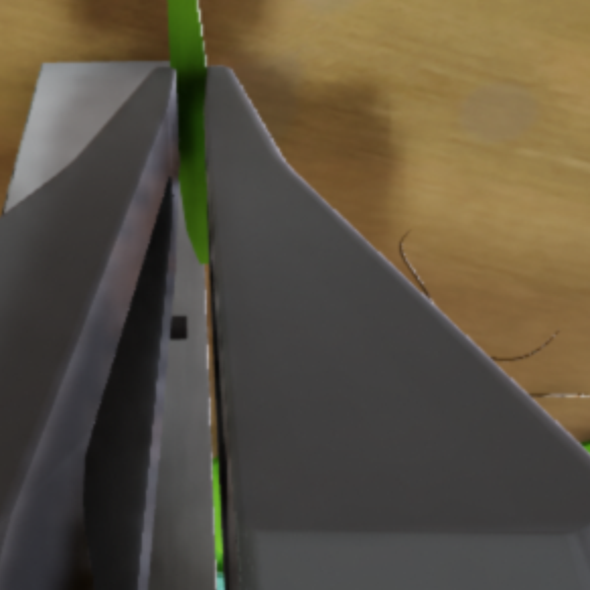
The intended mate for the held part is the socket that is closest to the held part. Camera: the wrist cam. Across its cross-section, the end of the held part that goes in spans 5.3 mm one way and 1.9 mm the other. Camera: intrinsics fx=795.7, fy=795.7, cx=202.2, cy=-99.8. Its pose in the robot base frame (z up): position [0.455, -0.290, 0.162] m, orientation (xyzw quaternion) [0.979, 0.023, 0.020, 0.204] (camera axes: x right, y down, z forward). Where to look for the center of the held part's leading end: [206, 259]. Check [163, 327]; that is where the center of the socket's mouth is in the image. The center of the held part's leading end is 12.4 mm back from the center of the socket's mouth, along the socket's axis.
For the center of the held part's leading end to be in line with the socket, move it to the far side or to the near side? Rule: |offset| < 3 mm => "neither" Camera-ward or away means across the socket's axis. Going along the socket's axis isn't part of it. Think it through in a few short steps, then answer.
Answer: Leading end at [206, 259], socket at [163, 327]
Gap along the axis ≈ 12.4 mm
Pushed straight in, it lands at [206, 315]
Its miss has a component of 11.5 px to the far side
Scale that way ≈ 5.51 px/mm
Offset = 11.5 / 5.51 = 2.1 mm
Answer: neither

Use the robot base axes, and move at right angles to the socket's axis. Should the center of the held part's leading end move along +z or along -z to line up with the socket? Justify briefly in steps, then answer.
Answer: Move right ≈ -6.9 mm, along [1.00, 0.05, 0.00]
Move to the far side ≈ -2.1 mm, along [0.00, 0.00, -1.00]
z: -6.9 × 0.0 + -2.1 × -1.0 = 2.1 mm
Answer: +z

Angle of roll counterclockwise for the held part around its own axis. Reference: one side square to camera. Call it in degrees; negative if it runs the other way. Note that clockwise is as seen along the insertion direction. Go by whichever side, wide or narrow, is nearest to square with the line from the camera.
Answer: -5

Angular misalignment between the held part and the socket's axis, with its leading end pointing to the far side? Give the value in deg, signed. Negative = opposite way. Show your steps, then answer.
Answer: If it were straight, the held part would be seen about 42° from end-on
It's seen about 42° from end-on
Its rear end leans 42 - 42 = 0°
Answer: 0

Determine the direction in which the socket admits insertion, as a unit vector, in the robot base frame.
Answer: [0.05, -1.00, 0.00]

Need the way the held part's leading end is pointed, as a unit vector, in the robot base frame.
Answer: [0.14, -0.99, -0.01]

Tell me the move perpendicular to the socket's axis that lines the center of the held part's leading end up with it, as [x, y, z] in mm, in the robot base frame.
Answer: [-6.9, -0.3, 2.1]

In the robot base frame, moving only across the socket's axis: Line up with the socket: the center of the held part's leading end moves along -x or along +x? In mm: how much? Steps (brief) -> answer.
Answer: Move right ≈ -6.9 mm, along [1.00, 0.05, 0.00]
Move to the far side ≈ -2.1 mm, along [0.00, 0.00, -1.00]
x: -6.9 × 1.0 + -2.1 × 0.0 = -6.9 mm
Answer: 6.9 mm -x
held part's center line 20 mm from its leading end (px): [195, 159]
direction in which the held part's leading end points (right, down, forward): [0.09, 0.91, 0.41]
